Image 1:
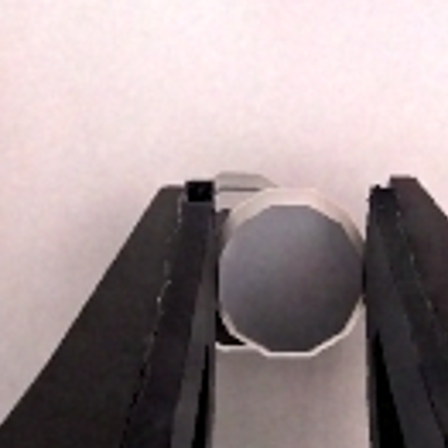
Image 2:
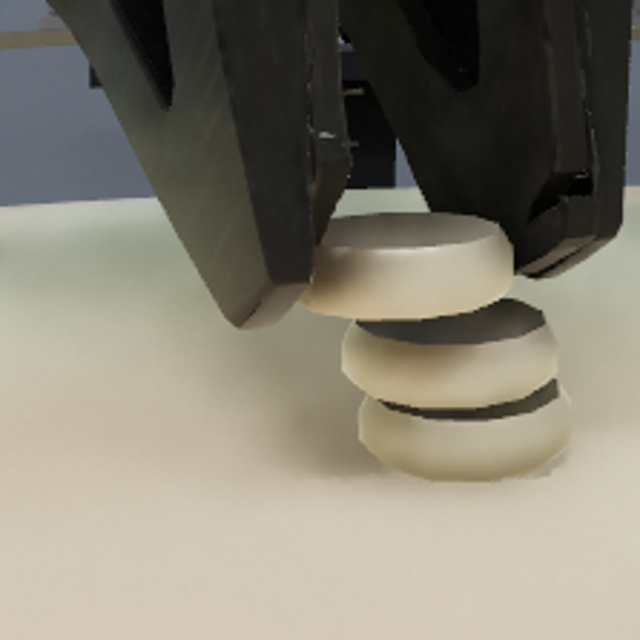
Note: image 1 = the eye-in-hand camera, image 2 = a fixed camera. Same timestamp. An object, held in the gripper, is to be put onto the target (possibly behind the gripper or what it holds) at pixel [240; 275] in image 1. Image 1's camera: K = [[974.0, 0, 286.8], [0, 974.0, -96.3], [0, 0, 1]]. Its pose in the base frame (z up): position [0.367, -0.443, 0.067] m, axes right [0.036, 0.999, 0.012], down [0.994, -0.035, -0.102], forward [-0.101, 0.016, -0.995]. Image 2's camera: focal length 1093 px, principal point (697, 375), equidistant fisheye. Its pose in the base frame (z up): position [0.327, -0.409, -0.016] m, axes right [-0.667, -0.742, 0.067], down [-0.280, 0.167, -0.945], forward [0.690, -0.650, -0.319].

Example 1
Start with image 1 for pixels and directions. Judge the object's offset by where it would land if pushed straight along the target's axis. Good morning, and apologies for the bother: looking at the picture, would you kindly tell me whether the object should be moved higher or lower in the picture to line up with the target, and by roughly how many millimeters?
Lower, by 1.8 mm
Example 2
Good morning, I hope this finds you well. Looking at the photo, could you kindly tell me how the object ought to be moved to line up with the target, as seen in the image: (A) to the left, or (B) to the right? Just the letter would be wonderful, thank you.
A
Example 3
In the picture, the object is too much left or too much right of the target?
Too much right
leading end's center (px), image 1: (289, 264)
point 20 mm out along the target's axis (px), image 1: (232, 341)
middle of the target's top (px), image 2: (450, 317)
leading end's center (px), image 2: (399, 292)
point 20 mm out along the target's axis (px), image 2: (456, 43)
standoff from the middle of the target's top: 2.9 mm
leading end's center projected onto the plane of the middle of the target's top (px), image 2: (399, 332)
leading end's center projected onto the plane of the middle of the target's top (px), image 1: (288, 257)
